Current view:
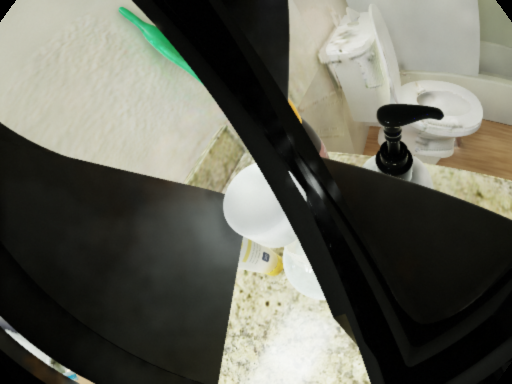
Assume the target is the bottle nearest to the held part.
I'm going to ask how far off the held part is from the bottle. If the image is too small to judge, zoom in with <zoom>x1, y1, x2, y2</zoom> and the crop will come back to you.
<zoom>210, 150, 340, 280</zoom>
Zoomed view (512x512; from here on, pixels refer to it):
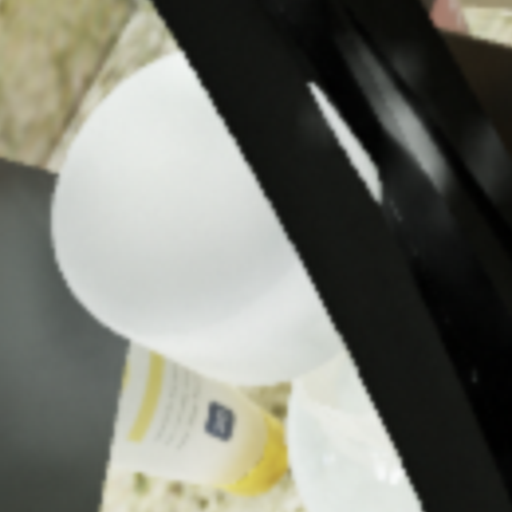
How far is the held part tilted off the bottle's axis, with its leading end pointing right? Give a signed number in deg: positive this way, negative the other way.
-2
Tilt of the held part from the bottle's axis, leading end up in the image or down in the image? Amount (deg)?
7° up
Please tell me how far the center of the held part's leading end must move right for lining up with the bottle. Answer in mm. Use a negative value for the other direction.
0
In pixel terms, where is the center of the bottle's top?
(360, 343)
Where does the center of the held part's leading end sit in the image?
(264, 250)
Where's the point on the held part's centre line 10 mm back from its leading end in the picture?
(223, 215)
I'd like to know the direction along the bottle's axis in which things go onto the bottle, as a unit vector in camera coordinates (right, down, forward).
[0.51, 0.50, 0.70]
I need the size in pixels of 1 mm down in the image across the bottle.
6.8
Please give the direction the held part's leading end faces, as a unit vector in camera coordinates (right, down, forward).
[0.47, 0.41, 0.78]
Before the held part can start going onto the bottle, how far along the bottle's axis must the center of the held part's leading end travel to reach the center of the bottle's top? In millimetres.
31 mm
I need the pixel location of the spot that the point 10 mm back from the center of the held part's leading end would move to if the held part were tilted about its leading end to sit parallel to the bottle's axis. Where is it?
(218, 206)
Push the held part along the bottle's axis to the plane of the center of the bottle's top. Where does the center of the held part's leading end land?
(363, 346)
